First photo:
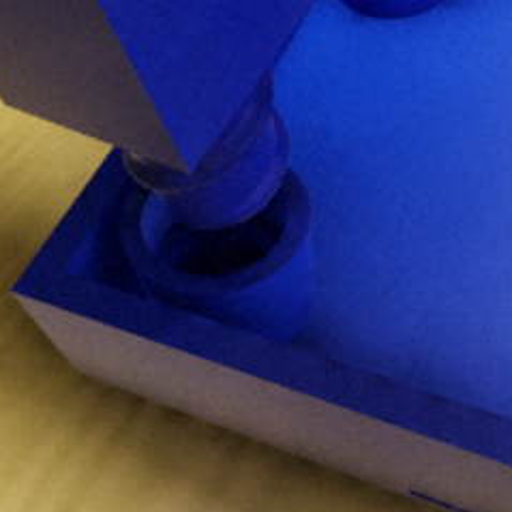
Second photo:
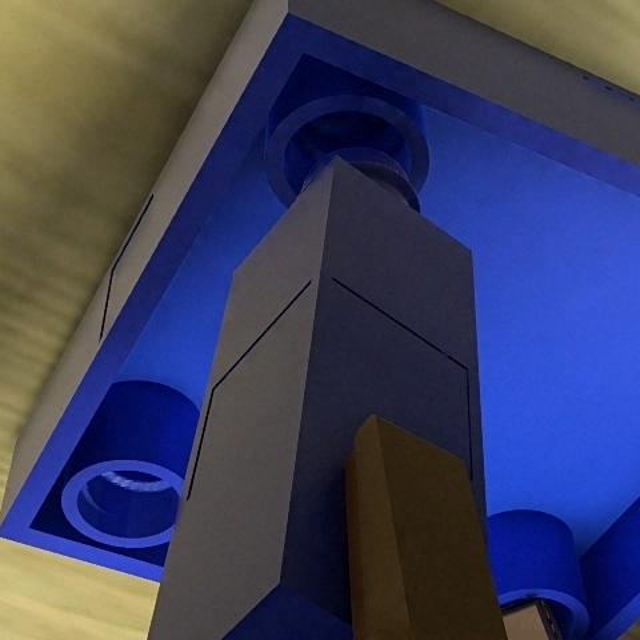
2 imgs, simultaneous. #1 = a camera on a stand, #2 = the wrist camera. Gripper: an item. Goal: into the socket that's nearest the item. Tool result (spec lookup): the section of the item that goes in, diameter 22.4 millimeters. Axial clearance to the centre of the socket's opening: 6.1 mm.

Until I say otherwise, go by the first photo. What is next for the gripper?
Tilt the item's tail end 10° to the right and 3° away from the viewer, pivoting on its leading end. Shift the item 2.5 mm to the left and 1.5 mm toward the viewer. Then guide it straight in.
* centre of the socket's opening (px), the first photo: (214, 214)
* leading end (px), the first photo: (222, 177)
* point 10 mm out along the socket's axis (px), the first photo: (204, 170)
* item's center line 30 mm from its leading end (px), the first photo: (144, 8)
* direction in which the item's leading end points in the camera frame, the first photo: [0.24, 0.40, 0.88]
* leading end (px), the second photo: (357, 192)
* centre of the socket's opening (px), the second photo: (347, 163)
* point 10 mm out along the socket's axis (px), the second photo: (348, 195)
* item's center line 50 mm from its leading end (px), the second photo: (343, 343)
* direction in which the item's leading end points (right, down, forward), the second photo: [0.04, -0.49, 0.87]
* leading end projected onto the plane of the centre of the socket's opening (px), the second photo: (356, 173)
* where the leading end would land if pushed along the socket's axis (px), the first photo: (227, 204)
